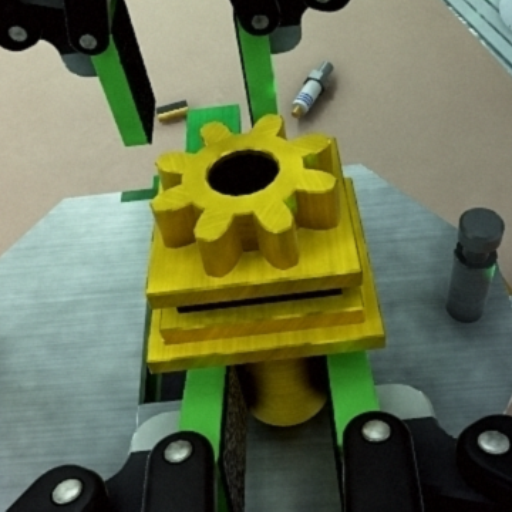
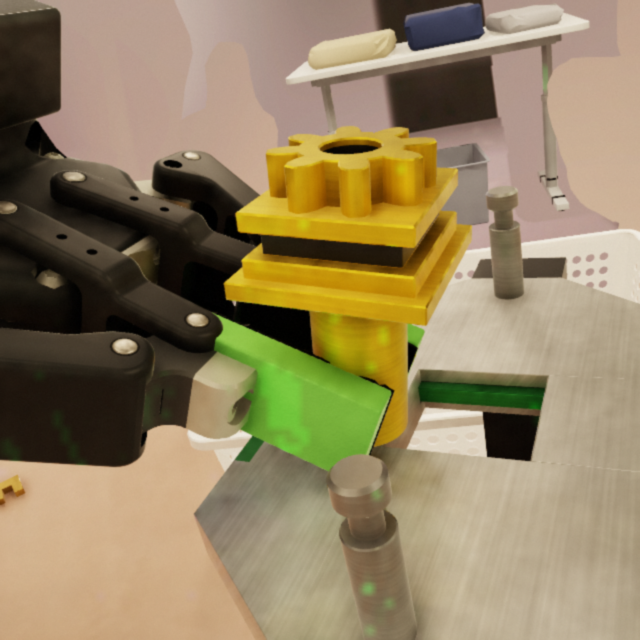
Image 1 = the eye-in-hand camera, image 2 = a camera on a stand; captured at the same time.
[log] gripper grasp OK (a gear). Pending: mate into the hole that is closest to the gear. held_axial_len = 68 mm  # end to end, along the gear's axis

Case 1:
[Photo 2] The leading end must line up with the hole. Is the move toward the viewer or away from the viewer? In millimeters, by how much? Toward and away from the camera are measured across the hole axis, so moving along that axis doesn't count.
12 mm away

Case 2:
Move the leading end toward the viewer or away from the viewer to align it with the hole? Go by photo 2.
away

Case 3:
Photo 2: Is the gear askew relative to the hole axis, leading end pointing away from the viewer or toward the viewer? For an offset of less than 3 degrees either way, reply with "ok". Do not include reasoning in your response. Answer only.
ok

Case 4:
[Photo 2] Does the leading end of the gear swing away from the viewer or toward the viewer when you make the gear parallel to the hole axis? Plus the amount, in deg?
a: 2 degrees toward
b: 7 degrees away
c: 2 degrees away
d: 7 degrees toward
a

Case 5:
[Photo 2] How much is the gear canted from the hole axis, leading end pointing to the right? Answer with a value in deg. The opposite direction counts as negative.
-7

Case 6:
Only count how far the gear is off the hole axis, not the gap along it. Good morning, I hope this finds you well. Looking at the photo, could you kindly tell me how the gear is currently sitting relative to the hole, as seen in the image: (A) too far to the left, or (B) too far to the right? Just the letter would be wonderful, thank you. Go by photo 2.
A

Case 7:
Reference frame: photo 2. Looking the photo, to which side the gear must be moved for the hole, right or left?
Right
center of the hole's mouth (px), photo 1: [209, 332]
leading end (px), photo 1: [285, 383]
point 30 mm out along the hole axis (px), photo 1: [187, 272]
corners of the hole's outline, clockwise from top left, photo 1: [148, 283], [271, 270], [279, 390], [138, 404]
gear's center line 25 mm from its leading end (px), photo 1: [272, 320]
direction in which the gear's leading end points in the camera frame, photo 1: [0.13, 0.76, 0.64]
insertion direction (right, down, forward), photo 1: [0.12, 0.67, 0.73]
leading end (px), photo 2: [363, 419]
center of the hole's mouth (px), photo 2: [468, 409]
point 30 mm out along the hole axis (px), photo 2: [456, 308]
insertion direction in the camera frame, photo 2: [0.19, 0.88, 0.43]
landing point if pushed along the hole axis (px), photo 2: [369, 449]
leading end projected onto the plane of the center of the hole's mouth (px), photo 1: [288, 399]

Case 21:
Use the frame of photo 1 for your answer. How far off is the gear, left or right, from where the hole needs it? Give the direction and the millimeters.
15 mm right

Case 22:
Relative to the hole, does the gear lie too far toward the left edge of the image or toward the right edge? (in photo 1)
It lies too far toward the right edge.
